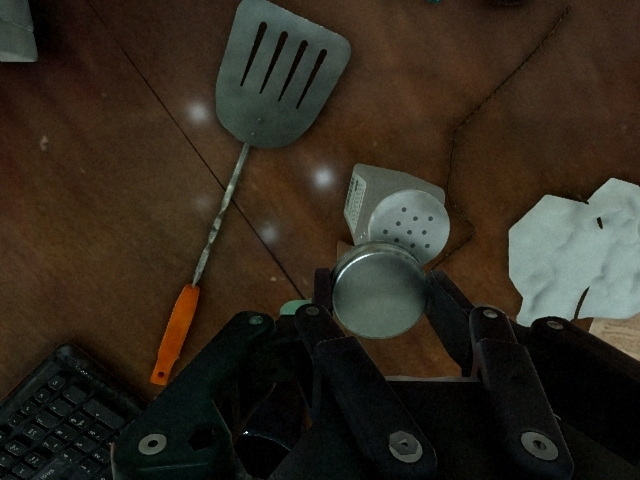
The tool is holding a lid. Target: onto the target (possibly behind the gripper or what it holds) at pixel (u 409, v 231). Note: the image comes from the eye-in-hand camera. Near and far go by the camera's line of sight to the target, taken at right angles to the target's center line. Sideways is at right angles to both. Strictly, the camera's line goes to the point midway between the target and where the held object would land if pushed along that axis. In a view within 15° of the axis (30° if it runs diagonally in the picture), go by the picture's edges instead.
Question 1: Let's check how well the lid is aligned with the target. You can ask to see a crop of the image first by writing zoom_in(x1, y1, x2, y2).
zoom_in(250, 190, 500, 440)
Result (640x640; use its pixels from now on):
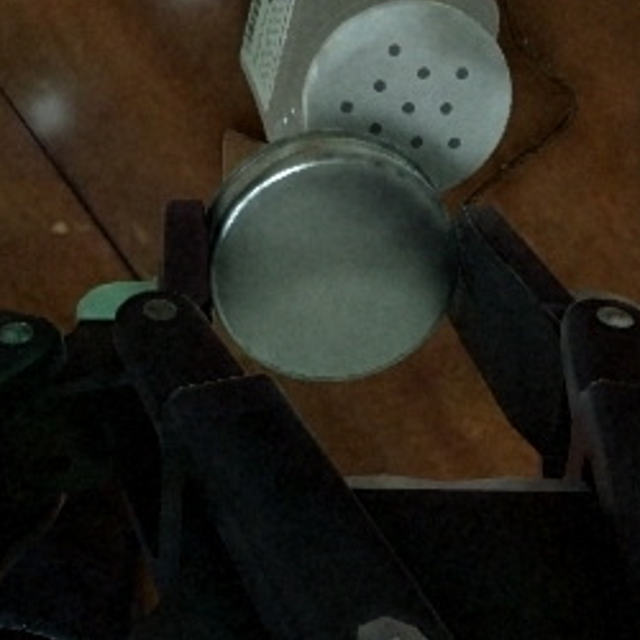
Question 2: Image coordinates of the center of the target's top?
(409, 105)
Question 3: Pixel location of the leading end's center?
(323, 245)
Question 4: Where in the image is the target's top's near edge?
(359, 17)
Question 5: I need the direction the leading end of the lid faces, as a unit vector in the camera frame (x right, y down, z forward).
[-0.01, -0.31, 0.95]
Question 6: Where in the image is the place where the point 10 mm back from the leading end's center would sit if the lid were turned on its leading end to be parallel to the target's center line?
(333, 269)
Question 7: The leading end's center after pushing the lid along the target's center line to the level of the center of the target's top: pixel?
(312, 214)
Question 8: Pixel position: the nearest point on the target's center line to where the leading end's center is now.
(429, 127)
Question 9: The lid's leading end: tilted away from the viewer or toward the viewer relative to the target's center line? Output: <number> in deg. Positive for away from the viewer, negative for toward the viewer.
-1
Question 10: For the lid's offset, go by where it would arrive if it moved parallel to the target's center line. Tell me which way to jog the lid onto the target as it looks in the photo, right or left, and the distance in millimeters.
Right, 26.4 millimeters
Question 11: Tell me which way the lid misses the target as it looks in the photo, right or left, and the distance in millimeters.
Left, 26.4 millimeters
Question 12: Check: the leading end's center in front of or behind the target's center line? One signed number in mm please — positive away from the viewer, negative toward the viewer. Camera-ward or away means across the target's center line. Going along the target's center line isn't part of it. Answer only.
9.7
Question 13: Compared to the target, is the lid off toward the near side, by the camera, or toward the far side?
Toward the far side, 9.7 mm.
